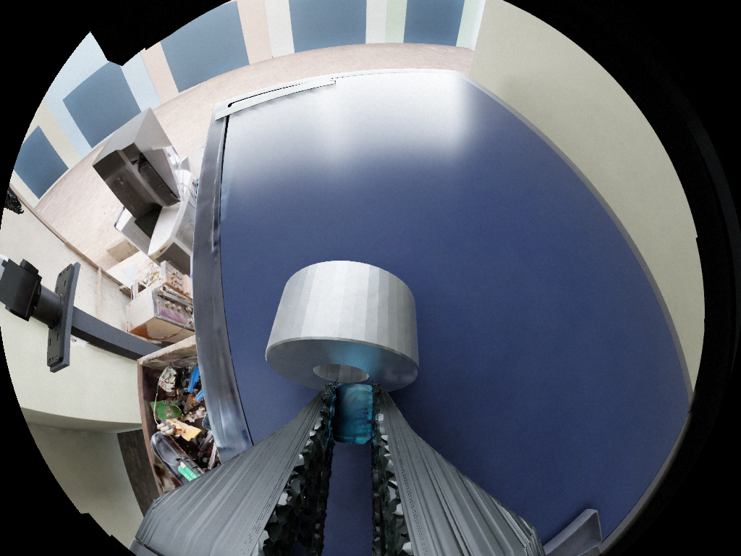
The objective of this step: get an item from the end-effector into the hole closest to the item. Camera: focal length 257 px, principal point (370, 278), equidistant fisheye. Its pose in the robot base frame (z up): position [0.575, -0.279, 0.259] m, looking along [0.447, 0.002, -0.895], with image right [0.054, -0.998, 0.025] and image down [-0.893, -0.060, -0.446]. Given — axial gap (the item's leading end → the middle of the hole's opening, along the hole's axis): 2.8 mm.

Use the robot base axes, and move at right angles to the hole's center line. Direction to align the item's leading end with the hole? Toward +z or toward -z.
+z
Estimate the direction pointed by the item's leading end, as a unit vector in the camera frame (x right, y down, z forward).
[0.06, -0.87, 0.50]
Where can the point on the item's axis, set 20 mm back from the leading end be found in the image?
(351, 436)
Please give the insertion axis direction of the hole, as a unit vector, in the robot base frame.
[0.97, 0.00, -0.26]
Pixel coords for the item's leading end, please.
(355, 385)
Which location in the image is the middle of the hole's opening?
(341, 374)
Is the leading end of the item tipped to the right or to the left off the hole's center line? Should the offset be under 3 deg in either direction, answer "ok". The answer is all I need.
ok
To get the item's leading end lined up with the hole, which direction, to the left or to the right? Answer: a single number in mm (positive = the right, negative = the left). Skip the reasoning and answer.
-5.8
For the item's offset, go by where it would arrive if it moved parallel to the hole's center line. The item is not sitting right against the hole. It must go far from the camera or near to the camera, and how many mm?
Near to the camera, by 3.2 mm.
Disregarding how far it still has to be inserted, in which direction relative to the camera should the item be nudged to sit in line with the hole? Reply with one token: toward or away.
toward
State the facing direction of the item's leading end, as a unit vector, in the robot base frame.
[1.00, 0.00, -0.06]
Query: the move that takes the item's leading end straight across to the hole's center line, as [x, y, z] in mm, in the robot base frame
[0.9, 5.6, 3.5]
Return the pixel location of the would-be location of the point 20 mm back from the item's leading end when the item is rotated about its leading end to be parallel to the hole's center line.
(351, 436)
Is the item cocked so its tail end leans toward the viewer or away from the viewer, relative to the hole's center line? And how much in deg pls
Away, 11 deg
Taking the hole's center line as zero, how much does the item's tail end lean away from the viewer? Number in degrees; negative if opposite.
11
